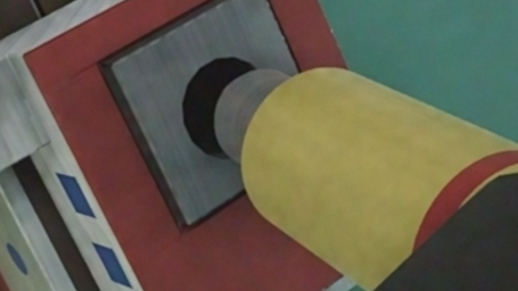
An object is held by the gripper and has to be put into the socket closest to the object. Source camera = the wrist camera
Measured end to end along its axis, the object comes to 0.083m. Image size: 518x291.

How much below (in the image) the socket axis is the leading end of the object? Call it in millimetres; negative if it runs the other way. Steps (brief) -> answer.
Leading end at x=252, y=112, socket at x=228, y=107
Gap along the axis ≈ 3.7 mm
Pushed straight in, it lands at x=239, y=111
Its miss has a component of 2.1 px down in the image
Scale that way ≈ 6.91 px/mm
Offset = 2.1 / 6.91 = 0.3 mm
Answer: 0.3
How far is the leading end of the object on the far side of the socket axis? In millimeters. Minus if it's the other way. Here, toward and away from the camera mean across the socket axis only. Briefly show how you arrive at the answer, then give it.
Leading end at x=252, y=112, socket at x=228, y=107
Gap along the axis ≈ 3.7 mm
Pushed straight in, it lands at x=239, y=111
Its miss has a component of 11.4 px away from the camera
Scale that way ≈ 6.13 px/mm
Offset = 11.4 / 6.13 = 1.9 mm
Answer: 1.9
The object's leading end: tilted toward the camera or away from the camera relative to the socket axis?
Away
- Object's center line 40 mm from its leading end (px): x=393, y=192
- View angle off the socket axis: 28°
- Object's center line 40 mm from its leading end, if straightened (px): x=417, y=129
